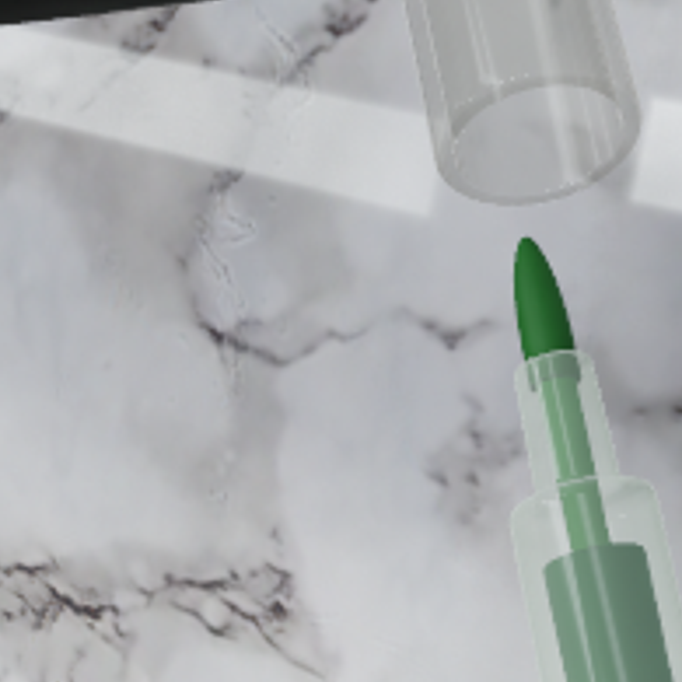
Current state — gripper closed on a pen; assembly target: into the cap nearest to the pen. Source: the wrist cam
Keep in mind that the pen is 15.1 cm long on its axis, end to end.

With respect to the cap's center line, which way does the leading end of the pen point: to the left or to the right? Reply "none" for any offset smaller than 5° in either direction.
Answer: none
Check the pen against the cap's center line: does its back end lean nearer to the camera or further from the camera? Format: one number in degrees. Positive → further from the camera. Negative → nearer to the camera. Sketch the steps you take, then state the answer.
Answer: Leading end at (524, 236)
10 mm back along its center line: (568, 438)
If it were straight, that would be at (569, 426)
The difference has a component of 13.5 px further from the camera
At about 8.85 px/mm, that's 13.5 / 8.85 = 1.5 mm
Its back end leans asin(1.5 / 10) = 9° that way, so its leading end points nearer to the camera
So: 9
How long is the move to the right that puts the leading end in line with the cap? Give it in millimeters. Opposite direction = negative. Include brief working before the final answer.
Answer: Leading end at (524, 236), cap at (539, 143)
Gap along the axis ≈ 4.6 mm
Pushed straight in, it lands at (504, 151)
Its miss has a component of 35.8 px to the left
Scale that way ≈ 20.31 px/mm
Offset = 35.8 / 20.31 = 1.8 mm
So: 1.8
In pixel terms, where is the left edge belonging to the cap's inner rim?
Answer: (455, 165)
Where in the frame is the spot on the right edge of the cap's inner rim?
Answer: (623, 121)
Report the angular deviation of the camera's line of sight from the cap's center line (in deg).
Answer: 58°
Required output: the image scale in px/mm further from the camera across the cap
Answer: 12.0
